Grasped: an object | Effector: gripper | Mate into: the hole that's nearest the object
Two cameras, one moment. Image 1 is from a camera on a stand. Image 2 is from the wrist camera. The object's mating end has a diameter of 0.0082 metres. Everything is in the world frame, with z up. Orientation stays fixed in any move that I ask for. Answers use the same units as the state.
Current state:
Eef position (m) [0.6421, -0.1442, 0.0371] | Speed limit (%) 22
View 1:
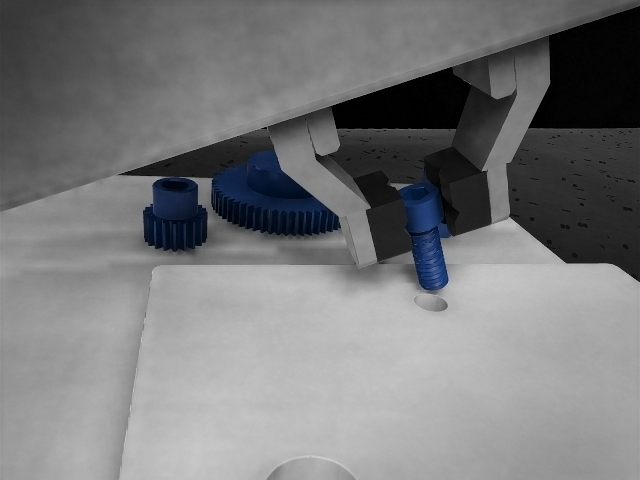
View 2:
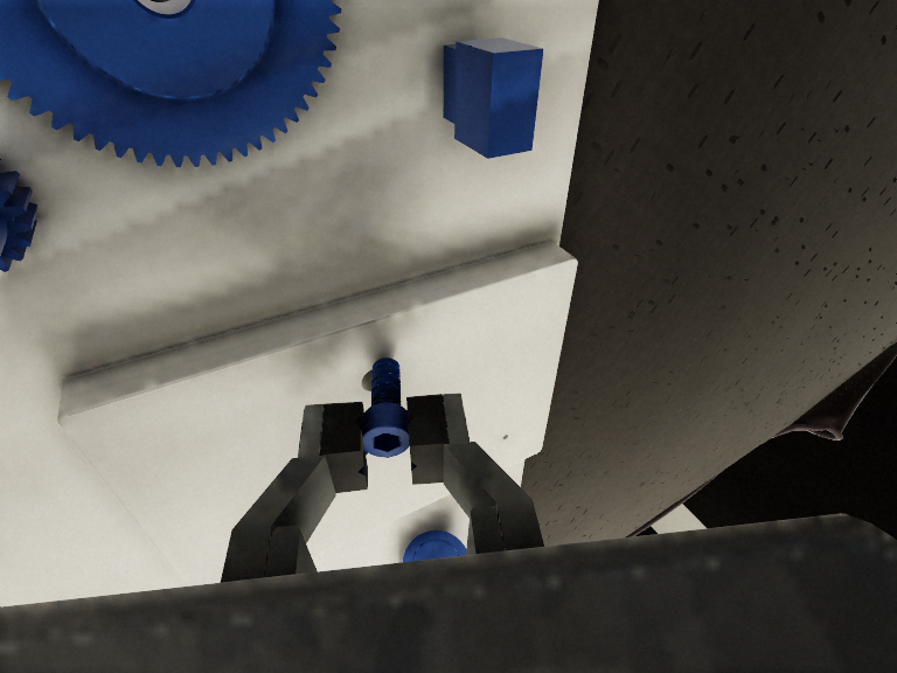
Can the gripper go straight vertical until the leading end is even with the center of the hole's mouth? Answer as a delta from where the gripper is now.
[0.0000, 0.0000, -0.0026]
